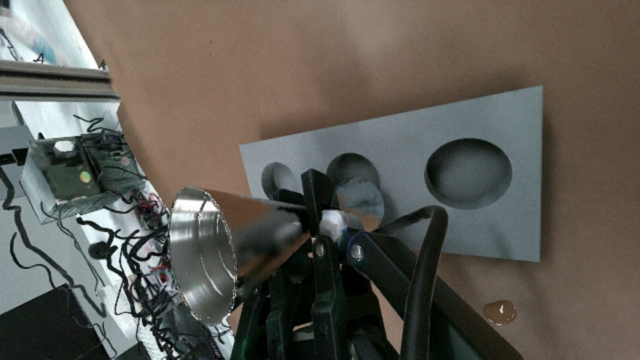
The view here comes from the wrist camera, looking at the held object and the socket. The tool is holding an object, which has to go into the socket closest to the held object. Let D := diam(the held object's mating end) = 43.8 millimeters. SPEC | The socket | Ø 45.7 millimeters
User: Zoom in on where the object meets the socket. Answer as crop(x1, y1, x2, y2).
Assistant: crop(120, 20, 460, 360)
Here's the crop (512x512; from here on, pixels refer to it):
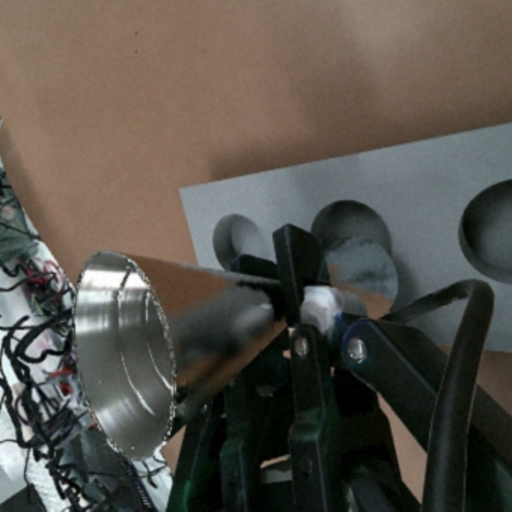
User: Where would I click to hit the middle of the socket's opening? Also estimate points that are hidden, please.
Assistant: (348, 242)
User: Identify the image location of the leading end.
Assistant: (355, 279)
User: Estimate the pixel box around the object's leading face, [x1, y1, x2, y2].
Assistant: [319, 235, 398, 322]
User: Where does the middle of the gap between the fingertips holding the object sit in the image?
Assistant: (279, 249)
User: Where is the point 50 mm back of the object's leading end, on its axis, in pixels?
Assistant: (294, 298)
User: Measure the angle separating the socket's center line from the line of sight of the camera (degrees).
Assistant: 28°
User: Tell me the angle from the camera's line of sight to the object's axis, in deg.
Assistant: 29°
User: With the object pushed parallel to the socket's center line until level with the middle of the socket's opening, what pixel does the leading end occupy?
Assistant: (363, 271)
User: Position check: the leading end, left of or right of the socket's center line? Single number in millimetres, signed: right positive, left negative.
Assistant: 9.1
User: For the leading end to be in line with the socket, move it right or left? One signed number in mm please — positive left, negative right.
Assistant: 9.1
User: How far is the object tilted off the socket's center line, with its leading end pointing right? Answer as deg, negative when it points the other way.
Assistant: 8
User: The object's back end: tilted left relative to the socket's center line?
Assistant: yes
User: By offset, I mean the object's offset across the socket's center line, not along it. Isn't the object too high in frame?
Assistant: No
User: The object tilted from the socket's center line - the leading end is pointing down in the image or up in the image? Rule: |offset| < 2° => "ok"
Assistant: down
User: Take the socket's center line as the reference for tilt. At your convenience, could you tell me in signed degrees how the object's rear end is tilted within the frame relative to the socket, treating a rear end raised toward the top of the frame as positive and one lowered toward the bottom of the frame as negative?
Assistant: +11°
